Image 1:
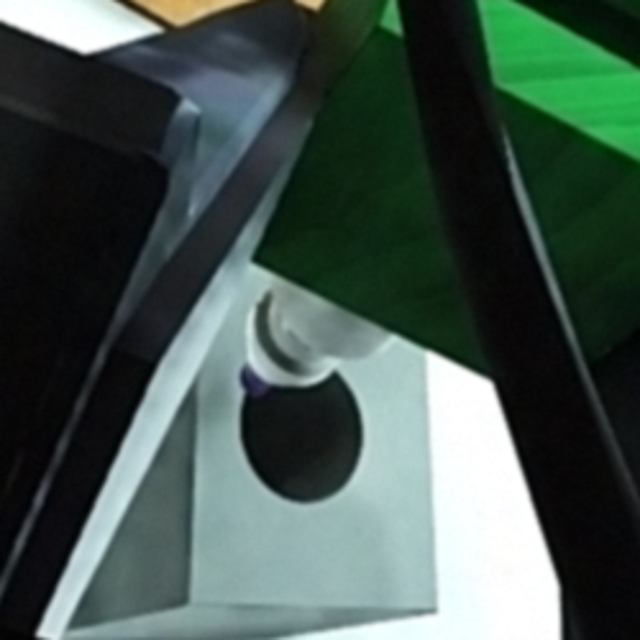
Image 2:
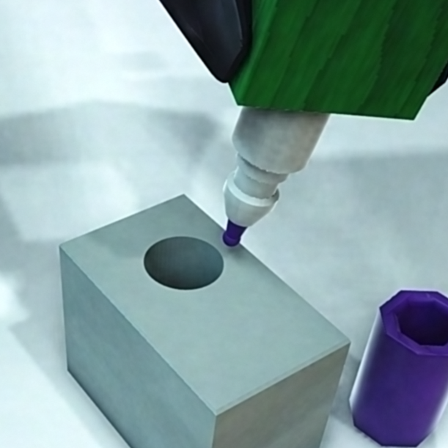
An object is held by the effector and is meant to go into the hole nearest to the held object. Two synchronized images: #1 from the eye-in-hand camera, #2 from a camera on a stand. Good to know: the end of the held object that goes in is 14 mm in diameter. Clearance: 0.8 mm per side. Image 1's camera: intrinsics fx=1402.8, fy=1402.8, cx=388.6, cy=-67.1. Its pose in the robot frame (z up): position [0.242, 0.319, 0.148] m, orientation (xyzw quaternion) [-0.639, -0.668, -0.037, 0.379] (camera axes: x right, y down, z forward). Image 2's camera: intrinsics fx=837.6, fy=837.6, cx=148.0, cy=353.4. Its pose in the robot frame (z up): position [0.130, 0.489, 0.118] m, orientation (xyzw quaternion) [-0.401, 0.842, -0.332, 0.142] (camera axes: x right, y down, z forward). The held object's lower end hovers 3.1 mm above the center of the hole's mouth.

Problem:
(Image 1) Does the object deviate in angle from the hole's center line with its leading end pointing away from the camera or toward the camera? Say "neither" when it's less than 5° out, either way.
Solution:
neither

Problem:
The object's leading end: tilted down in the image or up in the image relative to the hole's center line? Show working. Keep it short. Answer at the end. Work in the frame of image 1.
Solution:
Leading end at (250, 383)
50 mm back along its center line: (467, 149)
If it were straight, that would be at (550, 255)
The difference has a component of 127.5 px up in the image
At about 12.55 px/mm, that's 127.5 / 12.55 = 10.2 mm
Its back end leans asin(10.2 / 50) = 12° that way, so its leading end points down in the image
So: down

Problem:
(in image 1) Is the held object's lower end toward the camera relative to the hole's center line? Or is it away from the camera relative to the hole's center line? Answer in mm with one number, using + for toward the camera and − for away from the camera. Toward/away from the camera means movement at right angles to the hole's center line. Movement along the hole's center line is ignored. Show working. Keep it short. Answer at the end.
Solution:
Image 1: leading end at (250, 383), hole at (303, 427)
Image 2: leading end at (229, 244), hole at (183, 262)
Let g be the gap along the axis, d the offset away from image 1's camera, and s the offset downward in image 1
s ≈ -6.2 mm
In image 1 it looks -3.9 mm out along the axis: 0.54 g + 0.84 d + 0.03 s = -3.9
In image 2 it looks 4.1 mm out along the axis: 0.75 g - 0.58 d + 0.31 s = 4.1
Solving: g = 3.1 mm, d = -6.4 mm
So: 6.4

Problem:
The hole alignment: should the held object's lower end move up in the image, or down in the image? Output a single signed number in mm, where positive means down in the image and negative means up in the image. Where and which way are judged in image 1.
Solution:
6.2
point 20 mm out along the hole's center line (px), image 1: (406, 389)
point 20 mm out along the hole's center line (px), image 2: (190, 177)
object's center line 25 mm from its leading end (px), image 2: (273, 139)
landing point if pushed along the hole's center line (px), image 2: (227, 256)
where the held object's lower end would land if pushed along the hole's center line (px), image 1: (236, 389)
